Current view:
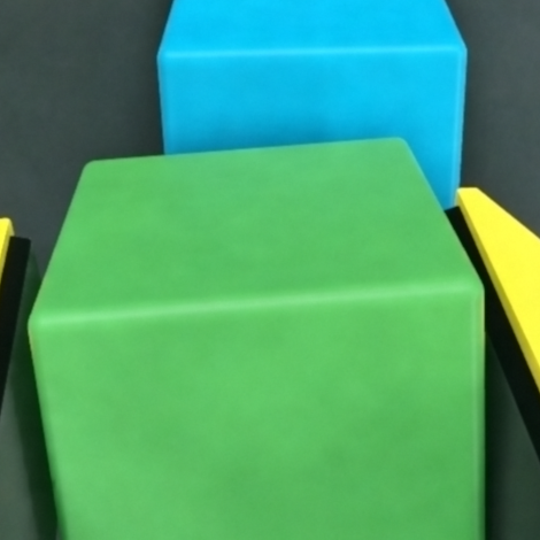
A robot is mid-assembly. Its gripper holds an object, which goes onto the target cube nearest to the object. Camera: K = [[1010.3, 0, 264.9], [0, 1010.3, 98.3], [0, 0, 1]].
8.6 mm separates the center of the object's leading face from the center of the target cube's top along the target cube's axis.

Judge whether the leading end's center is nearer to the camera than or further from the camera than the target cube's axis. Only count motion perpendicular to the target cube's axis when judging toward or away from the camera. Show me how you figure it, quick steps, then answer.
Leading end at [256, 291], target cube at [313, 185]
Gap along the axis ≈ 8.6 mm
Pushed straight on, it lands at [258, 242]
Its miss has a component of 56.5 px further from the camera
Scale that way ≈ 8.36 px/mm
Offset = 56.5 / 8.36 = 6.8 mm
Final answer: Further
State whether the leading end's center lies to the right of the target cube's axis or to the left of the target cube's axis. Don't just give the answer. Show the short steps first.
Leading end at [256, 291], target cube at [313, 185]
Gap along the axis ≈ 8.6 mm
Pushed straight on, it lands at [258, 242]
Its miss has a component of 55.3 px to the left
Scale that way ≈ 9.69 px/mm
Offset = 55.3 / 9.69 = 5.7 mm
Final answer: Left
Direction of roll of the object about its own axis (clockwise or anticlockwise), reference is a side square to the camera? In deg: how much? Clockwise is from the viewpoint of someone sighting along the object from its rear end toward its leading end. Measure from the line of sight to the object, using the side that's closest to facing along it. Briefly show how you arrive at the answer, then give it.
Across its leading end, its midline runs from [101, 303] to [410, 278]
Square to the camera, that would run from [101, 303] to [410, 279]
So it's rolled about 0°
Final answer: 0°
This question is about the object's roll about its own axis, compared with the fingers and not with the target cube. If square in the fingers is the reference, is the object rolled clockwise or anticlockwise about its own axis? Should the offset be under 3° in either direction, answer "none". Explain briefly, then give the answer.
Across its leading end, its midline runs from [101, 303] to [410, 278]
Square in the fingers, that would run from [101, 300] to [410, 281]
So it's rolled about 1° anticlockwise
Final answer: none
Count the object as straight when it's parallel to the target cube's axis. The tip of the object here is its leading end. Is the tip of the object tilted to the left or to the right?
The tip is tilted to the left.
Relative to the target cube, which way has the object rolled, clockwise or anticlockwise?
Anticlockwise
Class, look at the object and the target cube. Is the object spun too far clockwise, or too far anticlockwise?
anticlockwise
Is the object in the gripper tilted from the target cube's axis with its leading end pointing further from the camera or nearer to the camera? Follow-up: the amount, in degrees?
8° further
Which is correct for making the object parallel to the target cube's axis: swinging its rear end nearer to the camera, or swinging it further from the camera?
Further
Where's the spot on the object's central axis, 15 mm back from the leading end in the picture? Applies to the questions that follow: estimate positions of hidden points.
[262, 376]
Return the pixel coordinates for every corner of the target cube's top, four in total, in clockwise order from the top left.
[154, 50], [470, 44], [454, 306], [174, 310]
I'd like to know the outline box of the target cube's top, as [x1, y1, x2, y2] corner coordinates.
[154, 44, 470, 310]
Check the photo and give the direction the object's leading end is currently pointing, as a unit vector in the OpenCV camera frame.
[-0.04, -0.29, 0.96]
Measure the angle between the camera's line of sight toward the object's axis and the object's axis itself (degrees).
28
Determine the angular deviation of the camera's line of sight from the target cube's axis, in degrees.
29
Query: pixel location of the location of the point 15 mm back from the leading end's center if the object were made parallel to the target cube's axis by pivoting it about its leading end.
[252, 396]
